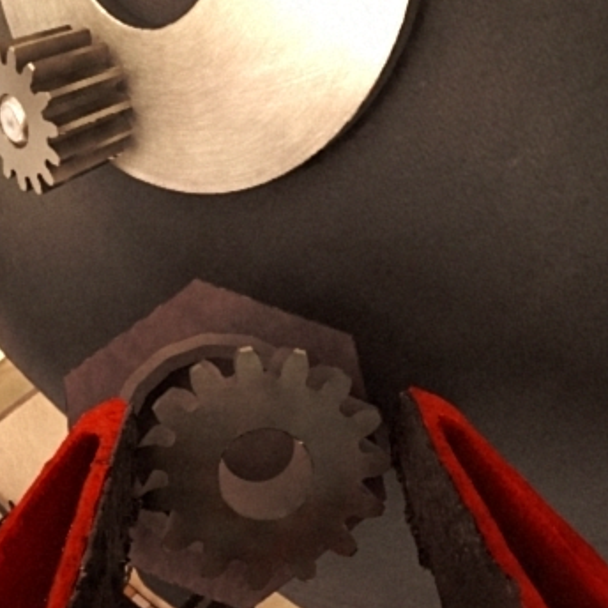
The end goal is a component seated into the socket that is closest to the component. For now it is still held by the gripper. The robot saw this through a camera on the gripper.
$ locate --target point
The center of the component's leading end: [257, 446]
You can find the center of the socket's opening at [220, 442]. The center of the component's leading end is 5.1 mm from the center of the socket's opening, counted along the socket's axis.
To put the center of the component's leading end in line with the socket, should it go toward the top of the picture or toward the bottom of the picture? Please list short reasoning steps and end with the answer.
Leading end at [257, 446], socket at [220, 442]
Gap along the axis ≈ 5.1 mm
Pushed straight in, it lands at [256, 447]
Its miss has a component of 4.6 px toward the bottom of the picture
Scale that way ≈ 4.58 px/mm
Offset = 4.6 / 4.58 = 1.0 mm
Answer: up

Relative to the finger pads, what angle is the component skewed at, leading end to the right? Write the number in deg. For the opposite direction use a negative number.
-1

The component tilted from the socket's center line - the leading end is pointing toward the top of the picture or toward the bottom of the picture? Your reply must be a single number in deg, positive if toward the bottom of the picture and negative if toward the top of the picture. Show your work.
Leading end at [257, 446]
20 mm back along its center line: [263, 467]
If it were straight, that would be at [261, 442]
The difference has a component of 25.1 px toward the bottom of the picture
At about 5.74 px/mm, that's 25.1 / 5.74 = 4.4 mm
Its back end leans asin(4.4 / 20) = 13° that way, so its leading end points toward the top of the picture
Answer: -13

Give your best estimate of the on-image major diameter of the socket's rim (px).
205

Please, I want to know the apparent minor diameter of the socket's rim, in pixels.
196

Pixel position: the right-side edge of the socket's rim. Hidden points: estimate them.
[324, 440]

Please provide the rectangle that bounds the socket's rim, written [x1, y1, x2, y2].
[119, 344, 323, 542]

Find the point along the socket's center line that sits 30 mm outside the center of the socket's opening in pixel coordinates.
[215, 435]

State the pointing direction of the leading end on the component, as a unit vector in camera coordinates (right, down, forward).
[-0.01, 0.25, 0.97]

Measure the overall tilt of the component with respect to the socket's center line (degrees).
13
